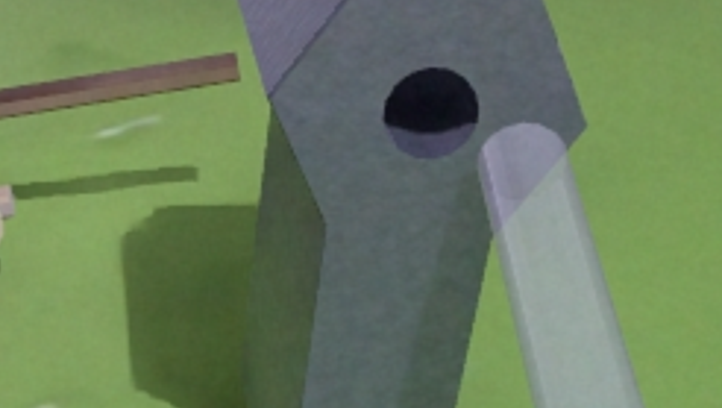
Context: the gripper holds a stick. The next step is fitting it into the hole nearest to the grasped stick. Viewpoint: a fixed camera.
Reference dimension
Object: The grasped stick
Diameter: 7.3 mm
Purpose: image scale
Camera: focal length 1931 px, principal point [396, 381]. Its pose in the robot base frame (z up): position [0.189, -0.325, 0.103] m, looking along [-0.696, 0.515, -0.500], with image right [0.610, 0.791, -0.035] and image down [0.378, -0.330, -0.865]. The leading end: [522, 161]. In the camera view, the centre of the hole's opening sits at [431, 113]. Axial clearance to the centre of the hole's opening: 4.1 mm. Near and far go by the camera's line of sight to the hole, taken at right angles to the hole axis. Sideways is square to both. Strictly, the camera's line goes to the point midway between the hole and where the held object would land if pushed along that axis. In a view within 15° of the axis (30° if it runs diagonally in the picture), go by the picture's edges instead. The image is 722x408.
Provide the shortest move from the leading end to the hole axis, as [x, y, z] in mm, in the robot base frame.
[-3.1, -5.8, 3.2]

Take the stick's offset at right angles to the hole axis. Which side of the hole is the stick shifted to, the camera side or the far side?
The far side, 5.7 mm.

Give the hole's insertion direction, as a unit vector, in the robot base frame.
[-0.88, 0.47, 0.00]

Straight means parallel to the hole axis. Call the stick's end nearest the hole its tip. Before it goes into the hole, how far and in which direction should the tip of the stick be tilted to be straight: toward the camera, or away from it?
7° away from the camera

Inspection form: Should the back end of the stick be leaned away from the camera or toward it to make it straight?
The back end should be leaned 7° toward the camera.

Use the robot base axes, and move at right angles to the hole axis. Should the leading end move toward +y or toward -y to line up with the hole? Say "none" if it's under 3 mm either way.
-y

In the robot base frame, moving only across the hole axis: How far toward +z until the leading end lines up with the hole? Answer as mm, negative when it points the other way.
+3.2

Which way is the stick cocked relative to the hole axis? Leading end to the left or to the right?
right

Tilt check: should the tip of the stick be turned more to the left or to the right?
left
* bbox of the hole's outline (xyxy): [383, 67, 478, 158]
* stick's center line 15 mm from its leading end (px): [551, 271]
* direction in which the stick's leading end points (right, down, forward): [-0.10, -0.64, 0.77]
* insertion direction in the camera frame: [-0.17, -0.49, 0.86]
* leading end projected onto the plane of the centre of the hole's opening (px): [511, 142]
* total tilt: 11°
